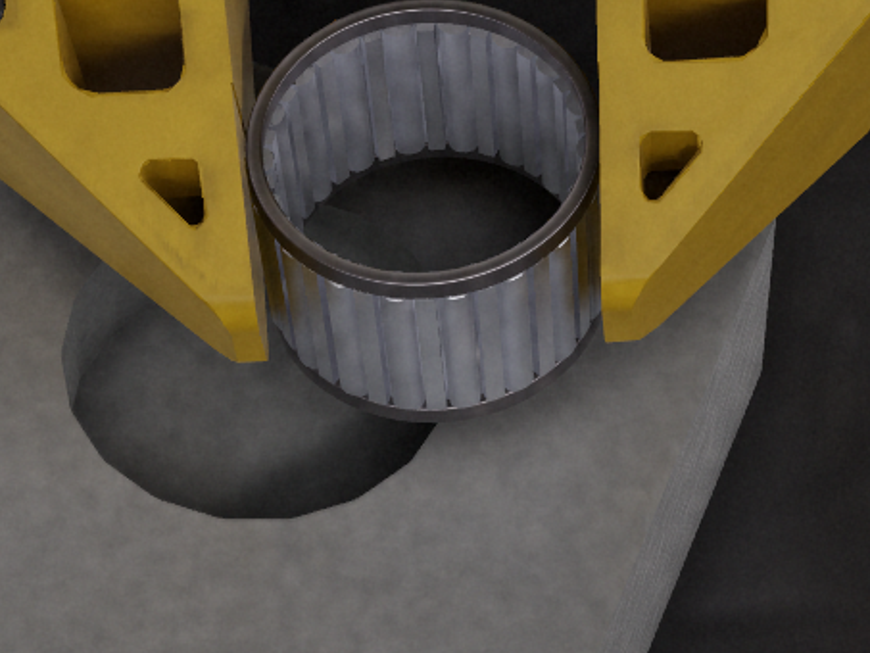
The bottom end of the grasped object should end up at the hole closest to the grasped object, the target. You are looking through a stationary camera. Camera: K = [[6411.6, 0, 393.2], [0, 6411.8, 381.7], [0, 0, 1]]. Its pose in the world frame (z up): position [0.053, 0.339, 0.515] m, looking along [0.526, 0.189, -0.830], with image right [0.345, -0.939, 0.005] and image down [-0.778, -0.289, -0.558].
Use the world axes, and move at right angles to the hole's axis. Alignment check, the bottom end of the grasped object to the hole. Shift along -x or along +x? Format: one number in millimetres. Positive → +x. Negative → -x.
-11
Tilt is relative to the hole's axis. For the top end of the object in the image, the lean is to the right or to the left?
left
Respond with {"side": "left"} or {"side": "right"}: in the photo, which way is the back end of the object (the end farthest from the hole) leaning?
{"side": "left"}
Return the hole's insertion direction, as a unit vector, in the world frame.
[0.00, 0.00, -1.00]
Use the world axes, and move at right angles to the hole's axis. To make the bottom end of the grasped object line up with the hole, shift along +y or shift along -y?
+y
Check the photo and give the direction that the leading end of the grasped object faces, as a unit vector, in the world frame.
[0.02, -0.07, -1.00]
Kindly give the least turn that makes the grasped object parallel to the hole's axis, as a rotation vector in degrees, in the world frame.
[4, 1, 0]
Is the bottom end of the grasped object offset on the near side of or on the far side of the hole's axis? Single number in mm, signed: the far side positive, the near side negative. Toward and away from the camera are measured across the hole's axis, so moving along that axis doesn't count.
6
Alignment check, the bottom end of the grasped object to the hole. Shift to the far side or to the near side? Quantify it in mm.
near side, 6 mm
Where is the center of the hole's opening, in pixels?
(258, 354)
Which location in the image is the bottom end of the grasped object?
(438, 283)
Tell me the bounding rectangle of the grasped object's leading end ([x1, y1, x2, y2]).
[268, 146, 608, 424]
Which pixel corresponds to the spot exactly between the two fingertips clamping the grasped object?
(433, 337)
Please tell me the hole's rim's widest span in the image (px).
390 px
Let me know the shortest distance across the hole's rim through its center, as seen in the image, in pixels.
324 px
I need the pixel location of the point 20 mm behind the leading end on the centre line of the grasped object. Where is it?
(425, 155)
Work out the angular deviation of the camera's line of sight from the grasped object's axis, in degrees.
35°
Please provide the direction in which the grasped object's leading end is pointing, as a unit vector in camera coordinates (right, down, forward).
[0.07, 0.56, 0.83]
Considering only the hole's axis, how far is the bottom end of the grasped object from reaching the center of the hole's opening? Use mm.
3 mm
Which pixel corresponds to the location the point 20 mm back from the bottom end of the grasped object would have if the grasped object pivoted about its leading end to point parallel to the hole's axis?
(441, 155)
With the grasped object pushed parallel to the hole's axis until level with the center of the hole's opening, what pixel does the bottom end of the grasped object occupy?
(438, 301)
